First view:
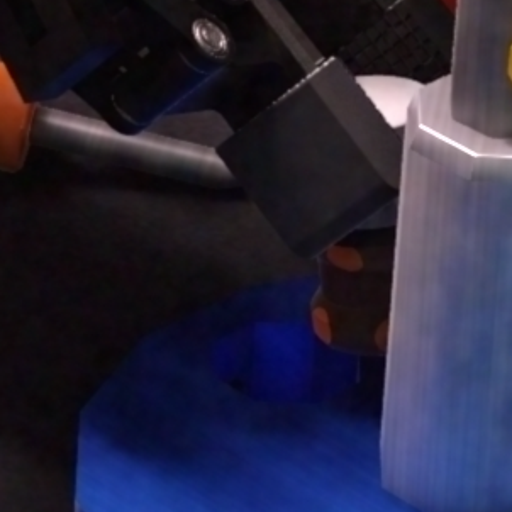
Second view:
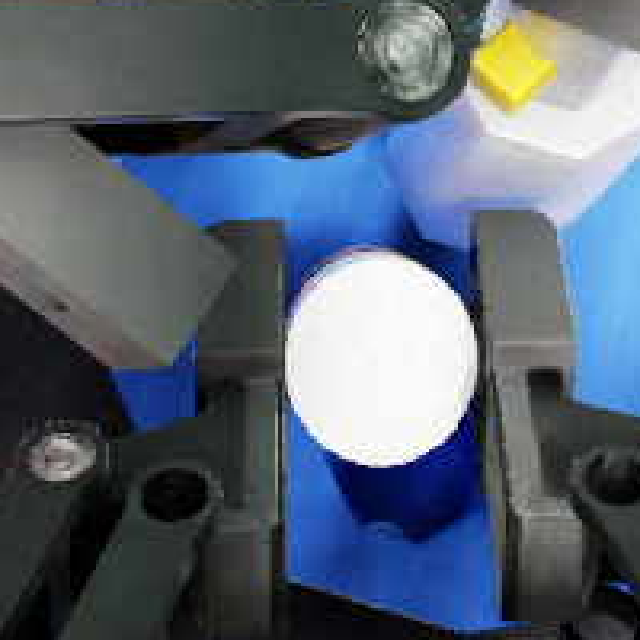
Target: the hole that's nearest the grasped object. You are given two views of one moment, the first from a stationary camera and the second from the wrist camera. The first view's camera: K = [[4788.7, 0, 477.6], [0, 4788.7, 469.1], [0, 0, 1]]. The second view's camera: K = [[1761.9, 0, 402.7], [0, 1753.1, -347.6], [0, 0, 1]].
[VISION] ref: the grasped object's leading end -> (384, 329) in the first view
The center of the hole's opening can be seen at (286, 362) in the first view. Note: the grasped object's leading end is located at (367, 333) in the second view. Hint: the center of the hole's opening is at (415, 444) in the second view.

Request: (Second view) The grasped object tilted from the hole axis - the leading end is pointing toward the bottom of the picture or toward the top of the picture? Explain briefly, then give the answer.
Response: Leading end at (367, 333)
30 mm back along its center line: (380, 359)
If it were straight, that would be at (390, 293)
The difference has a component of 65.5 px toward the bottom of the picture
At about 11.35 px/mm, that's 65.5 / 11.35 = 5.8 mm
Its rear end leans asin(5.8 / 30) = 11° that way, so its leading end points toward the top of the picture
So: up
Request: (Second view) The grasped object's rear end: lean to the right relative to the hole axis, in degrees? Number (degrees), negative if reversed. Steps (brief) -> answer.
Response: Leading end at (367, 333)
30 mm back along its center line: (380, 359)
If it were straight, that would be at (390, 293)
The difference has a component of 8.5 px to the left
At about 10.7 px/mm, that's 8.5 / 10.7 = 0.8 mm
Its rear end leans asin(0.8 / 30) = 2° that way, so its leading end points to the right
So: -2
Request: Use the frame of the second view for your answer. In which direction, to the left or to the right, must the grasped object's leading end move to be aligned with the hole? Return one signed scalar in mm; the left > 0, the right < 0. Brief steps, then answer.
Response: Leading end at (367, 333), hole at (415, 444)
Gap along the axis ≈ 5.8 mm
Pushed straight in, it lands at (363, 339)
Its miss has a component of 52.2 px to the left
Scale that way ≈ 9.03 px/mm
Offset = 52.2 / 9.03 = 5.8 mm
So: -5.8
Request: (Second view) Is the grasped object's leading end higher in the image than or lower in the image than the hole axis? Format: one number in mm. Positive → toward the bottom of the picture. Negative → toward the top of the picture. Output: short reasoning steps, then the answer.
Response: Leading end at (367, 333), hole at (415, 444)
Gap along the axis ≈ 5.8 mm
Pushed straight in, it lands at (363, 339)
Its miss has a component of 104.2 px toward the top of the picture
Scale that way ≈ 9.74 px/mm
Offset = 104.2 / 9.74 = 10.7 mm
So: -10.7
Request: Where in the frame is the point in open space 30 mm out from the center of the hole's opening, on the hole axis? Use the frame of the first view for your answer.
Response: (299, 157)
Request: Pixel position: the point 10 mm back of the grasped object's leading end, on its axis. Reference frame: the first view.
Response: (377, 257)
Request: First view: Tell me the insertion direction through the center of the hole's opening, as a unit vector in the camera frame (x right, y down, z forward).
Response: [-0.08, 0.83, 0.55]
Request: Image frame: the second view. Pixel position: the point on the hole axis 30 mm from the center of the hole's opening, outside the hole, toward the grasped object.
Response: (446, 422)
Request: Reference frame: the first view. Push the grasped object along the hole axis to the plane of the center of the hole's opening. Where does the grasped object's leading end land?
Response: (381, 367)
